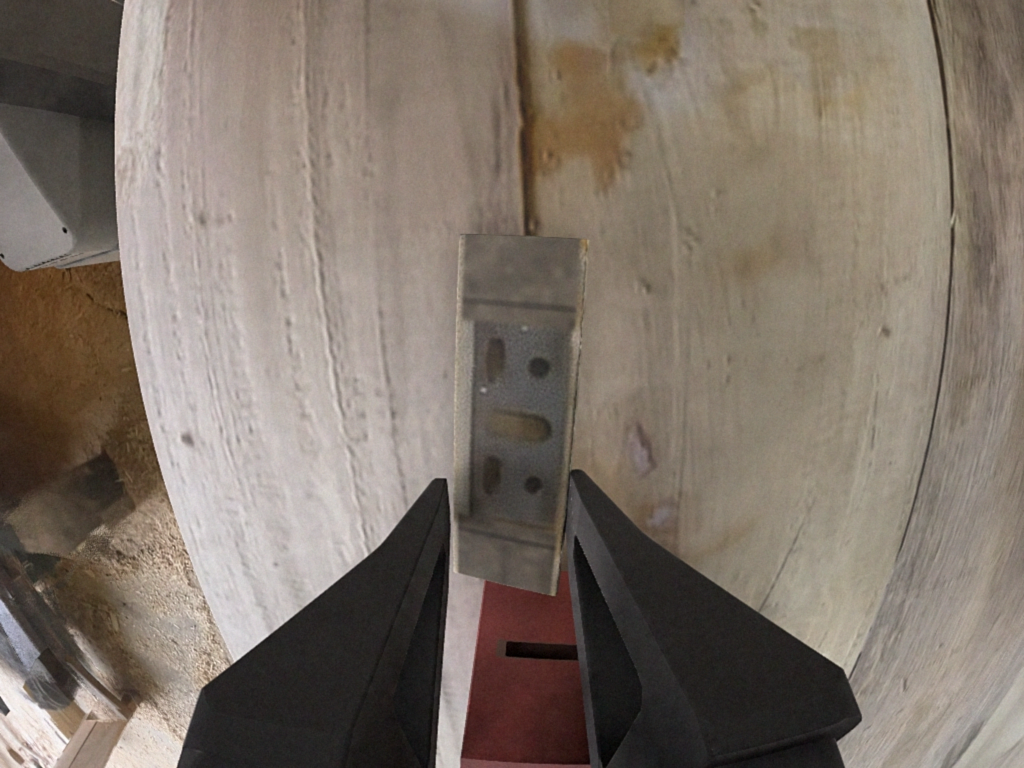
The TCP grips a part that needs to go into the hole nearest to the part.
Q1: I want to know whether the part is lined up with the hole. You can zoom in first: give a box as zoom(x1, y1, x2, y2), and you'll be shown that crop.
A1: zoom(120, 158, 730, 768)
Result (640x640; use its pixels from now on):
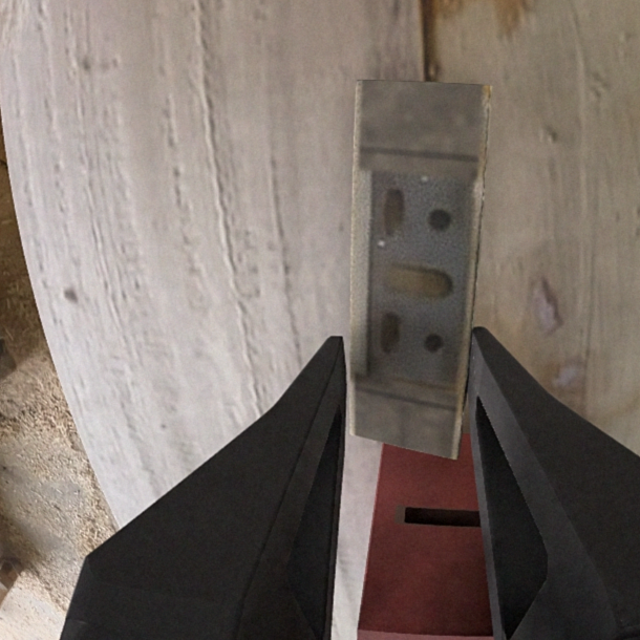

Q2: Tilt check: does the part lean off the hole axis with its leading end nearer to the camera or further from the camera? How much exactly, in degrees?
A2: 1° nearer

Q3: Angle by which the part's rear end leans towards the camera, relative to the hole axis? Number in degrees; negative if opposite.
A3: -1

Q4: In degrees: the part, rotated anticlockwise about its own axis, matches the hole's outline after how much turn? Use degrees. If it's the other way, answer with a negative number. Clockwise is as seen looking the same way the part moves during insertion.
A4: 16

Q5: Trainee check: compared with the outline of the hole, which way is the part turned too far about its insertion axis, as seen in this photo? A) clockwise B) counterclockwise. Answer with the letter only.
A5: A

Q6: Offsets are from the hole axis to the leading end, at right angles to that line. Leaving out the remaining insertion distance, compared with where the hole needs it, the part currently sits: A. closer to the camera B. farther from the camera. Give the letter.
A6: B

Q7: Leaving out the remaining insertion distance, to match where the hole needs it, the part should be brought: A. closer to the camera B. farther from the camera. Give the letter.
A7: A

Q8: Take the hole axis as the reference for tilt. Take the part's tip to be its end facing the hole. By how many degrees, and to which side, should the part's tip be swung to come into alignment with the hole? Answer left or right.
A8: 2 degrees, left

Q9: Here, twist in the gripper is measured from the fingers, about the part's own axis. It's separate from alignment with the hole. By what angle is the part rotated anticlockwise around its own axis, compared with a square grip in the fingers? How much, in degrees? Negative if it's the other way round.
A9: -20

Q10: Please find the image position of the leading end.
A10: (404, 444)

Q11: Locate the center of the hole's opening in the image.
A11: (465, 518)

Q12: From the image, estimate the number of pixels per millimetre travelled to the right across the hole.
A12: 4.1

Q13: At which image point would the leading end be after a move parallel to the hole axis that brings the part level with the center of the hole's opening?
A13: (399, 491)

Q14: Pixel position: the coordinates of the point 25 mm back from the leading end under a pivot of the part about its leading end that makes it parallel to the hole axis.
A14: (411, 354)

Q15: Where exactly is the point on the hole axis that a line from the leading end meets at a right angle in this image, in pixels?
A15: (474, 471)

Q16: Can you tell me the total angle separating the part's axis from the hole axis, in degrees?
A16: 2
